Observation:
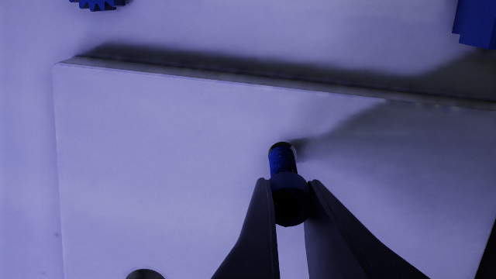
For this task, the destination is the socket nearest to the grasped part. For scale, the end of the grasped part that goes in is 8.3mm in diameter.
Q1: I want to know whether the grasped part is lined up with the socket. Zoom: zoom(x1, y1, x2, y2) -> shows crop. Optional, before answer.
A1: zoom(240, 110, 340, 210)
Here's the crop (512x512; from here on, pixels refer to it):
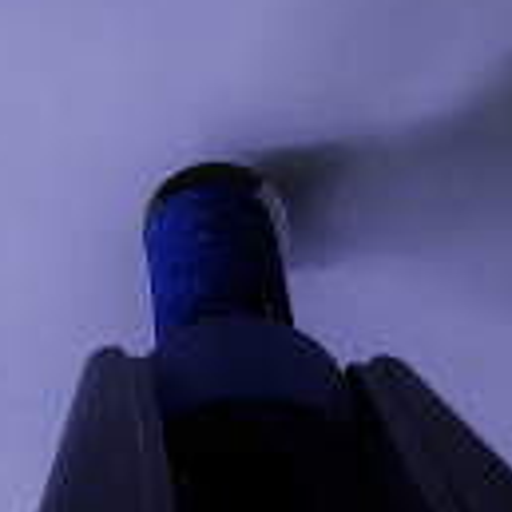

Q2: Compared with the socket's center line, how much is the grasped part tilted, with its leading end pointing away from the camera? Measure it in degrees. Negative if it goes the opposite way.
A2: -7.1

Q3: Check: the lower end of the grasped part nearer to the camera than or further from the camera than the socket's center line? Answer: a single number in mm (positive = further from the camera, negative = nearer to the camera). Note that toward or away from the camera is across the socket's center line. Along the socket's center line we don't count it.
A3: -0.2
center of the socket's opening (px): (215, 230)
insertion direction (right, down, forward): [0.03, -0.33, 0.94]
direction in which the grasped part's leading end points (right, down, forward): [0.02, -0.44, 0.90]
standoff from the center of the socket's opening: 1.4 mm
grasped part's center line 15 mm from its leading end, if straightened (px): (222, 335)
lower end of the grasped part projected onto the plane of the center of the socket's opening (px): (209, 228)
